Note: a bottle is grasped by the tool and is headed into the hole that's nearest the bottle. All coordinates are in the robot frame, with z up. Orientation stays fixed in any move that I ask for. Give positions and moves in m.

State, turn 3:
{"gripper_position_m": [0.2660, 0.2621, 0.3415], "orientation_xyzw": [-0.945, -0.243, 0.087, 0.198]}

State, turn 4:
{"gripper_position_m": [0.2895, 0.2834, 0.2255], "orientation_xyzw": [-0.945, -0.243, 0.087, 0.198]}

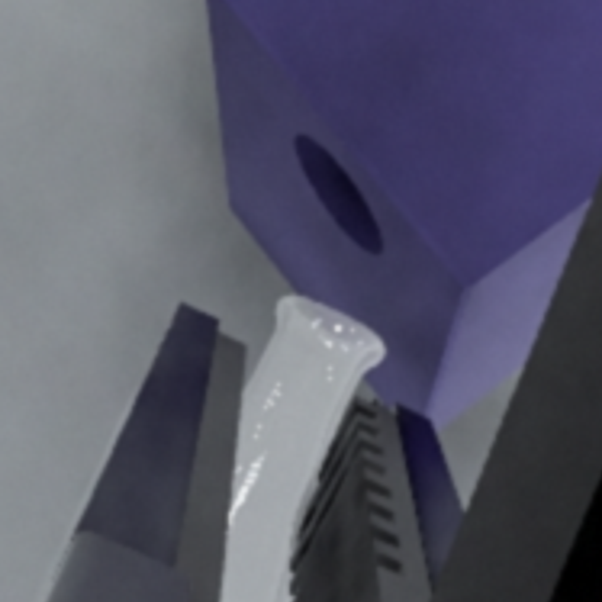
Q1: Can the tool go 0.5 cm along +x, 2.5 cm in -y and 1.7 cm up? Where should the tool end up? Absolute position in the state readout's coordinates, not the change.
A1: [0.2945, 0.2584, 0.2425]
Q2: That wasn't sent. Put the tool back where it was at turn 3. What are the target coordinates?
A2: [0.2660, 0.2621, 0.3415]
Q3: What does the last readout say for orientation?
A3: [-0.945, -0.243, 0.087, 0.198]
